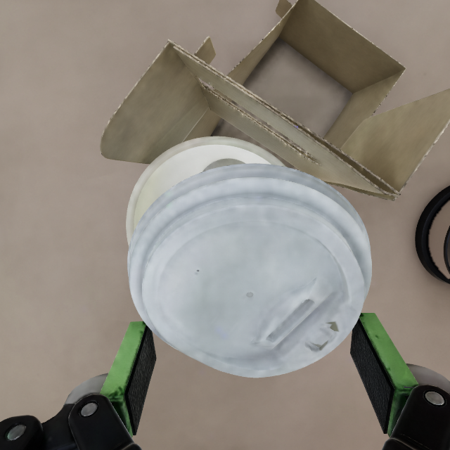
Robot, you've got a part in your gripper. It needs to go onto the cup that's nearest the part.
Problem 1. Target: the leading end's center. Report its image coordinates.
[247, 276]

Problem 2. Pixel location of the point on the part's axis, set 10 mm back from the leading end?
[249, 293]

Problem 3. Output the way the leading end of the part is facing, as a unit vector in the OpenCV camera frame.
[0.00, -0.52, 0.85]

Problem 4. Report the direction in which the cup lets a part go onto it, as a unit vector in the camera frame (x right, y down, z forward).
[0.04, -0.22, 0.98]

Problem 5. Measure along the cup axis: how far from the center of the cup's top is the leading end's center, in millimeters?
Hard to tell when looking along the axis: roughly 24 to 42 mm. A side view would settle it.

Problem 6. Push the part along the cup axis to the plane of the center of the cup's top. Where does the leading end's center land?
[246, 251]

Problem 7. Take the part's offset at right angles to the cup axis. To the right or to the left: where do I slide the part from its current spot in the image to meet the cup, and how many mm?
To the left, 14.0 mm

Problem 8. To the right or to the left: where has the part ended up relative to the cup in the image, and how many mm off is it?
To the right, 14.0 mm

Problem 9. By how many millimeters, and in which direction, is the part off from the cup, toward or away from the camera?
8.3 mm away from the camera

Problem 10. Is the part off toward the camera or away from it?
away

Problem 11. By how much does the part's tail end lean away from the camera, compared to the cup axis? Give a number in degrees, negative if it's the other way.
19

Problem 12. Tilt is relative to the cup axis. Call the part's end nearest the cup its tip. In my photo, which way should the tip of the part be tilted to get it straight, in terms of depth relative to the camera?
Away from the camera

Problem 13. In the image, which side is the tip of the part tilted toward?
Left

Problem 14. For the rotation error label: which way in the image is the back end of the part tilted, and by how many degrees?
Right, 3°
